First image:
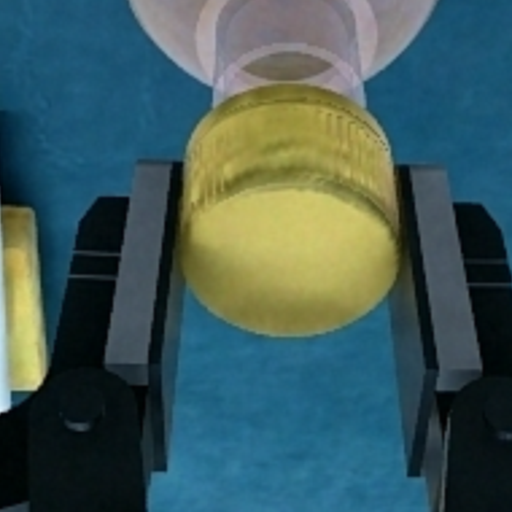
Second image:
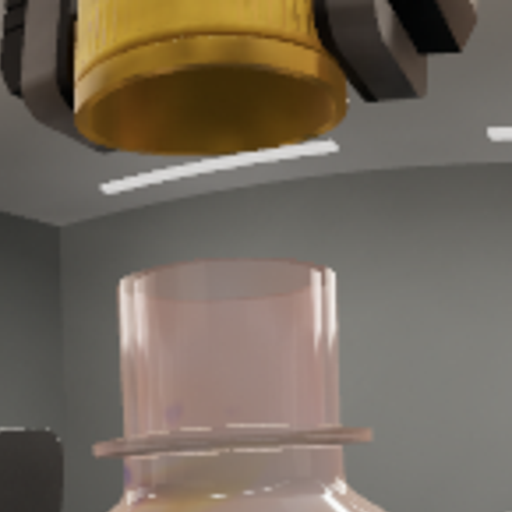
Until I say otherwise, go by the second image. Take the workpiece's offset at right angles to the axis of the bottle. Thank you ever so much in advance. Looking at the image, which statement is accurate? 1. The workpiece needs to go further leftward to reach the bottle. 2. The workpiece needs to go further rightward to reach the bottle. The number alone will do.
2
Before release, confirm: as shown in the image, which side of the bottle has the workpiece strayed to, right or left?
Left
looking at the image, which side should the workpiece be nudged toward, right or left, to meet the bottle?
right
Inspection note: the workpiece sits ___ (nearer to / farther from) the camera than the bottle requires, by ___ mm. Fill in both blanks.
Nearer to, 4.1 mm
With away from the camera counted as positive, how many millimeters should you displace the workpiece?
4.1 mm
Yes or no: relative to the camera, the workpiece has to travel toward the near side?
No
